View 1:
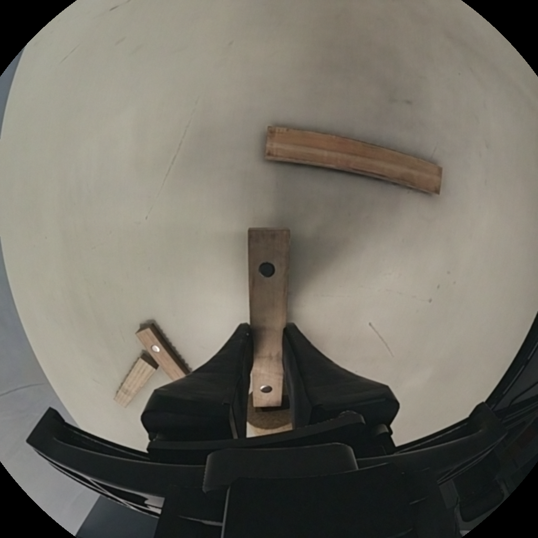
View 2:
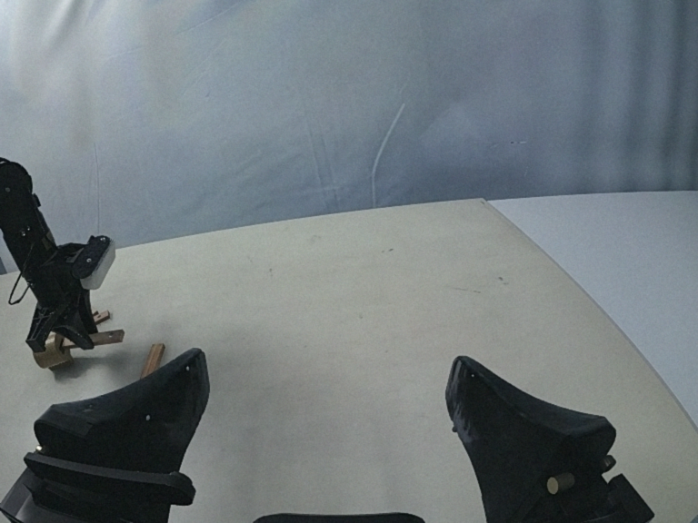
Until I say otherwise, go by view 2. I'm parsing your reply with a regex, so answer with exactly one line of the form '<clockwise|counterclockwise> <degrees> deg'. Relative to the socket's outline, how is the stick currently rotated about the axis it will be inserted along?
counterclockwise 4 deg
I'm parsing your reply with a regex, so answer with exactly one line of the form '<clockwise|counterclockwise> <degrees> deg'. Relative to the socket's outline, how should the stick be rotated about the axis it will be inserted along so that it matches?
clockwise 4 deg
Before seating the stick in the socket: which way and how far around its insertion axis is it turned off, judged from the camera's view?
counterclockwise 4°
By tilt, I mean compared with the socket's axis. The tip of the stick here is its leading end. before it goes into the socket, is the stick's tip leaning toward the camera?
no
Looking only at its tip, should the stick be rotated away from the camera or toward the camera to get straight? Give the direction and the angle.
Toward the camera, 11°
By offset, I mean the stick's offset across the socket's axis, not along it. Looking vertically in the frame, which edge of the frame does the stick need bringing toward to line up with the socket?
The bottom edge
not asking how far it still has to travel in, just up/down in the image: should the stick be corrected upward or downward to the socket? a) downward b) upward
a
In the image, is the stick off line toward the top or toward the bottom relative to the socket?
Toward the top
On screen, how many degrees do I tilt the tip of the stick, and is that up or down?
8°, down
